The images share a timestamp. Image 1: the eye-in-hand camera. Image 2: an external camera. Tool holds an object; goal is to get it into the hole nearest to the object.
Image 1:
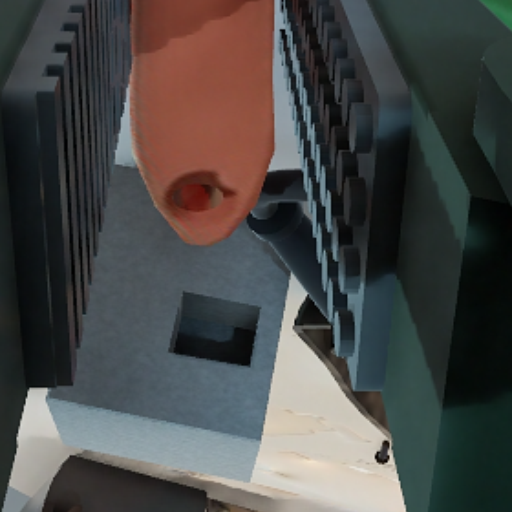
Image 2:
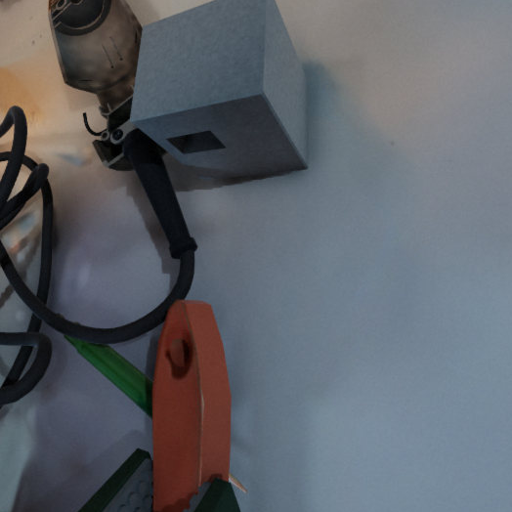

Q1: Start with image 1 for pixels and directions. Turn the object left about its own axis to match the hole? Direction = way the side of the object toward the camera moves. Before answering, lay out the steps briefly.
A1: Across its leading end, its midline runs from (185, 213) to (218, 213)
Matched to the hole, that would run from (185, 210) to (218, 216)
So it's rolled about 12° right
=> yes
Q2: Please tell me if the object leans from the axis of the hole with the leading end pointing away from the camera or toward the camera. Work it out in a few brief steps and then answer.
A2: If it were straight, the object would be seen about 26° from end-on
It's seen about 31° from end-on
Its back end leans 31 - 26 = 5° away from the camera, so its leading end points toward the camera
=> toward
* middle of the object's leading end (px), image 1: (201, 213)
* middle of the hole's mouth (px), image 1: (215, 329)
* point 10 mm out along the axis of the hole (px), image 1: (216, 312)
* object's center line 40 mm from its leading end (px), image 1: (212, 59)
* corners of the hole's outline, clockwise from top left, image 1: (181, 290), (261, 306), (249, 368), (167, 352)
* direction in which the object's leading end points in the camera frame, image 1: [-0.07, 0.56, 0.83]
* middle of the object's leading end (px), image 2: (192, 300)
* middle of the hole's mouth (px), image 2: (195, 143)
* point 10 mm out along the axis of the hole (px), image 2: (193, 169)
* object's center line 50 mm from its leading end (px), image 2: (184, 476)
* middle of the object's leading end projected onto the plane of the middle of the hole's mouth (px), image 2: (205, 140)
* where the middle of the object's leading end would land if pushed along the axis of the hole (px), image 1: (196, 327)
